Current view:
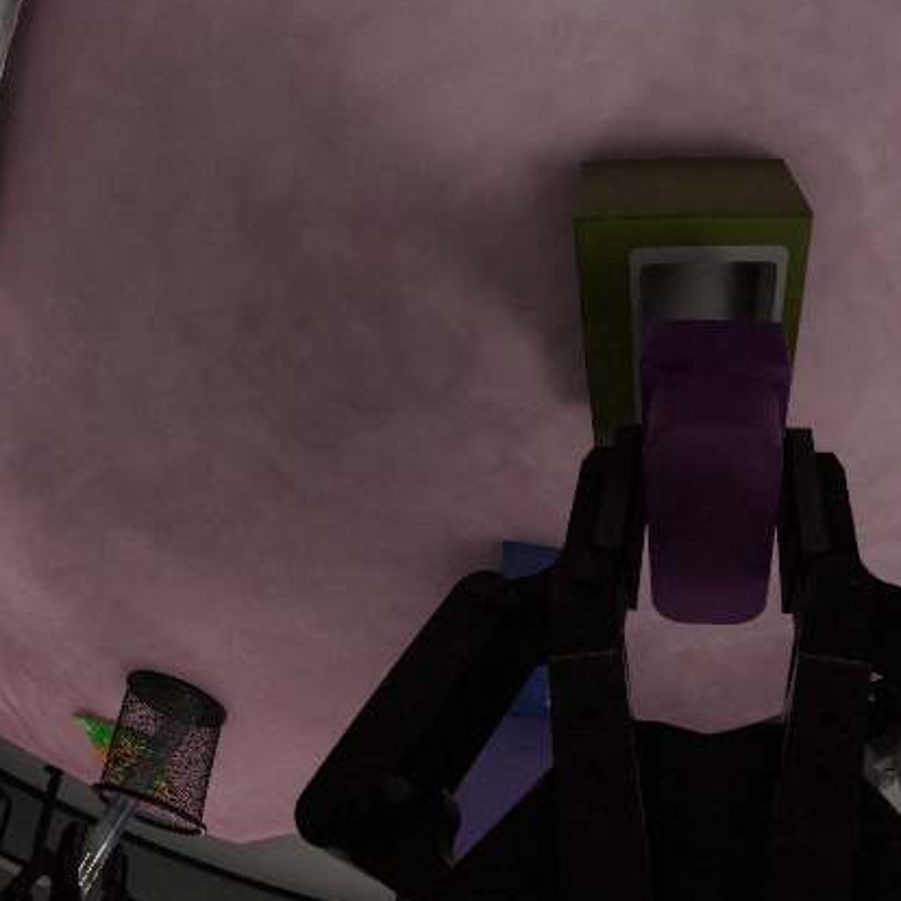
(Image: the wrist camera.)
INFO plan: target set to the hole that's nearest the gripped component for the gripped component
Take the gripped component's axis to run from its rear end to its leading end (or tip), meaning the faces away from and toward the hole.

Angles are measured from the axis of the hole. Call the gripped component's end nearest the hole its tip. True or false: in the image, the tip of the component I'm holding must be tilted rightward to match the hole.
False

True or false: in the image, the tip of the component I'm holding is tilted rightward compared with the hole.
True

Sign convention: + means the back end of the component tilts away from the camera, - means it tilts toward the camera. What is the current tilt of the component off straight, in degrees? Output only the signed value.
-7
